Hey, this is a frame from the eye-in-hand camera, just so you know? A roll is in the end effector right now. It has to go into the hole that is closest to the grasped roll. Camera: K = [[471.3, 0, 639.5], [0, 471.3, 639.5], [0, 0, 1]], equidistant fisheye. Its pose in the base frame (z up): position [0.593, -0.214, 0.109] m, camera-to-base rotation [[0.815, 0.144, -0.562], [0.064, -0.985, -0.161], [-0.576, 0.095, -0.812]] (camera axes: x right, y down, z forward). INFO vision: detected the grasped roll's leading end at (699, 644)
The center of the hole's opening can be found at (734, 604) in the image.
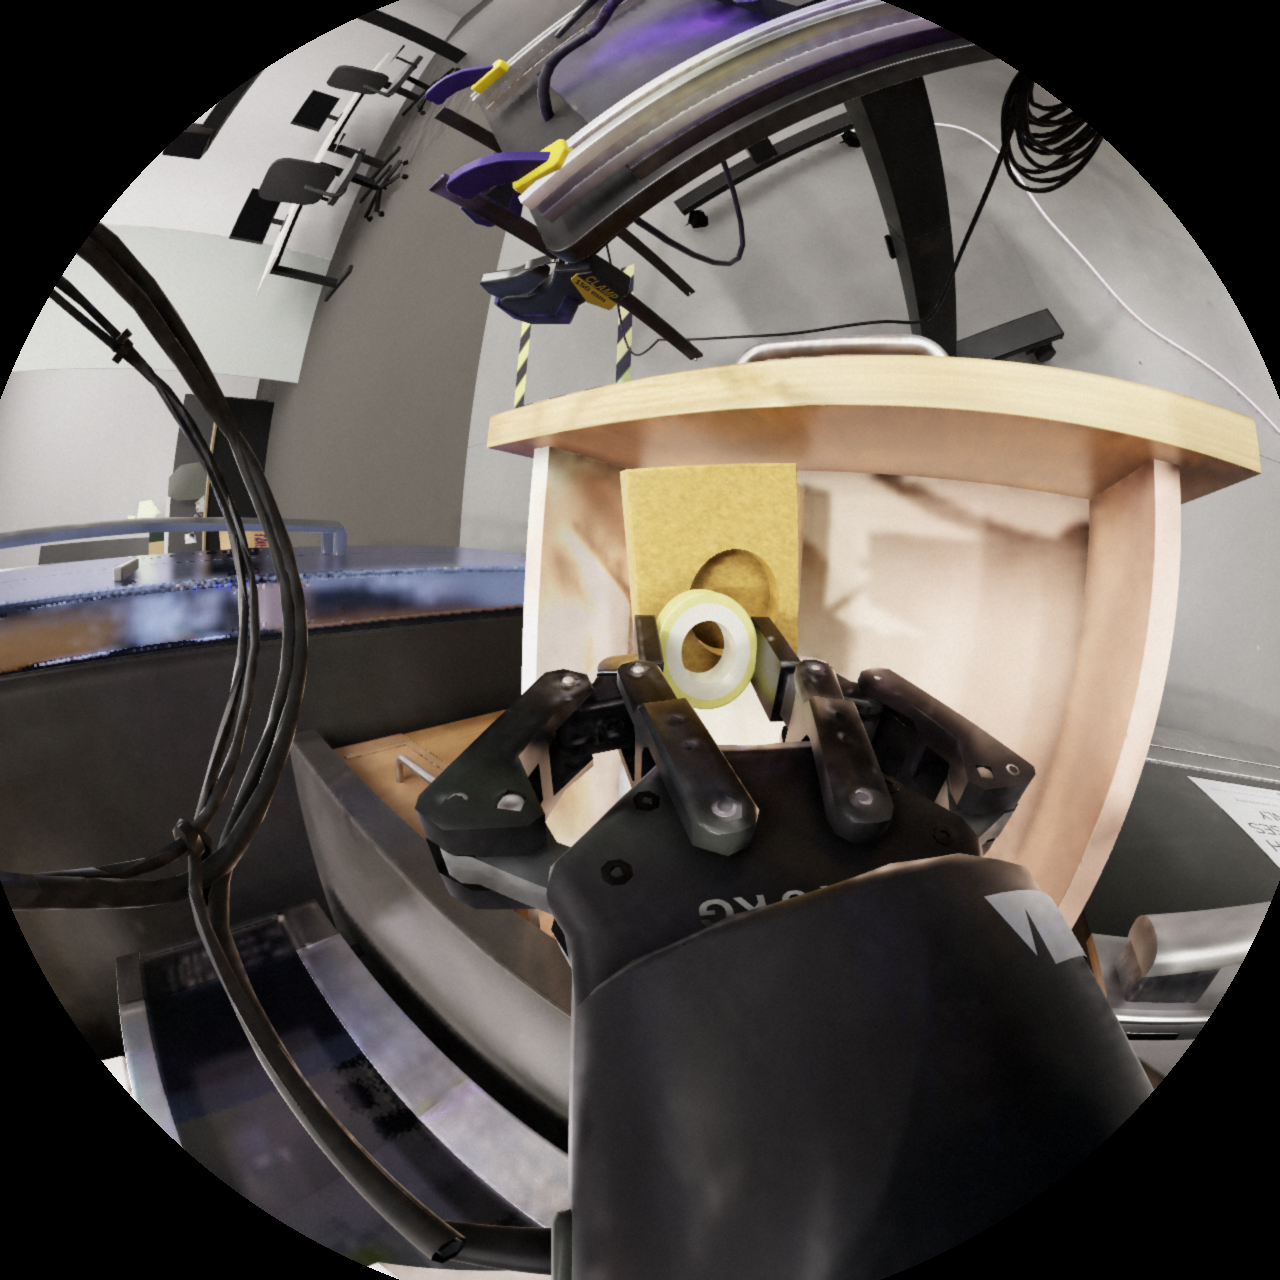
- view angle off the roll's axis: 16°
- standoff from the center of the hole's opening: 11.0 mm
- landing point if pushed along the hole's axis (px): (692, 635)
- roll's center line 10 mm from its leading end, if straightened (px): (706, 653)

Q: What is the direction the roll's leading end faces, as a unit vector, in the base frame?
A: [-0.63, 0.02, -0.78]

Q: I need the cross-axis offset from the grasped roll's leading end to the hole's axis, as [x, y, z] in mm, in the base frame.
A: [12.8, 13.3, -9.3]

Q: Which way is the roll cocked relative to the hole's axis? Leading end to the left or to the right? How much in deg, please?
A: 4° right

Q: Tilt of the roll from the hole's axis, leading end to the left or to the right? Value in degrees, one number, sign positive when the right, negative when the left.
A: 4

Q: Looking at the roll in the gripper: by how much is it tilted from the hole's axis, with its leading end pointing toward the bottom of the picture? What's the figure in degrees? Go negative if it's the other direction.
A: 8

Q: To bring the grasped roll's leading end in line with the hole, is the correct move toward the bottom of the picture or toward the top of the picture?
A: up

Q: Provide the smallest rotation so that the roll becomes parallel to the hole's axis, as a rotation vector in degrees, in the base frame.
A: [6, 4, -5]
